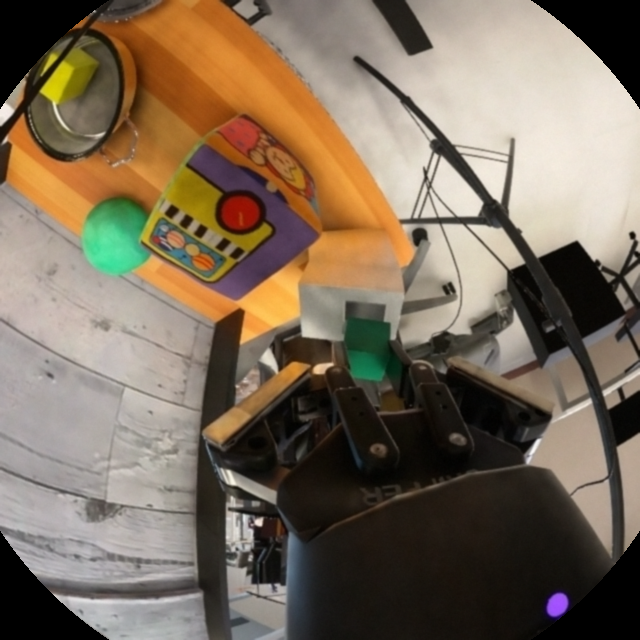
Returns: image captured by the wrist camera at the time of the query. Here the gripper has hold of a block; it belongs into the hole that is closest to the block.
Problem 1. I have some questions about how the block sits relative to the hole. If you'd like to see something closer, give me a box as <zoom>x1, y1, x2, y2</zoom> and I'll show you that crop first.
<zoom>310, 280, 420, 390</zoom>
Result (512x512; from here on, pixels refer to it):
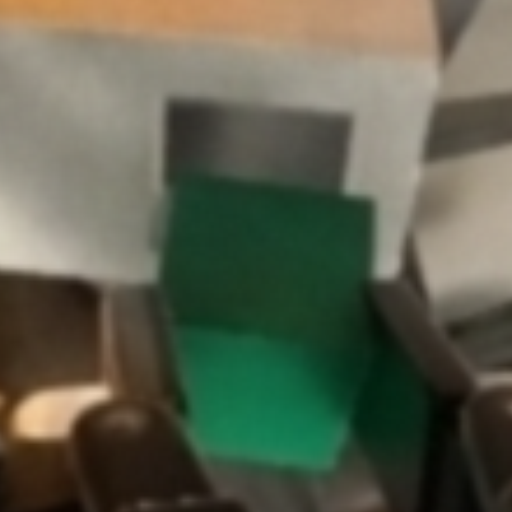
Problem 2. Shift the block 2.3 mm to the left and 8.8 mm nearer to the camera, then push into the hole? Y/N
No. Swing the block's back end 7 deg nearer to the camera, pivoting on its leading end. Twist it 3 deg anticlockwise, as seen from its back end. Then make that move, and push it straight in.
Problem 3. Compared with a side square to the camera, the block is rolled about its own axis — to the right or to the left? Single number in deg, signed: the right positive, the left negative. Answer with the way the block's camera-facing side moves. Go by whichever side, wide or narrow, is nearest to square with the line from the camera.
+4
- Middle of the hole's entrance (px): (253, 187)
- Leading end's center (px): (264, 248)
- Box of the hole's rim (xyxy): [148, 94, 368, 271]
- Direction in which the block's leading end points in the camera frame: [0.19, -0.69, 0.69]
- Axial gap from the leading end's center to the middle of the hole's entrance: 3.8 mm
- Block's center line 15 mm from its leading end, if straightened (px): (258, 316)
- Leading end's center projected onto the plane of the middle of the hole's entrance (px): (265, 232)
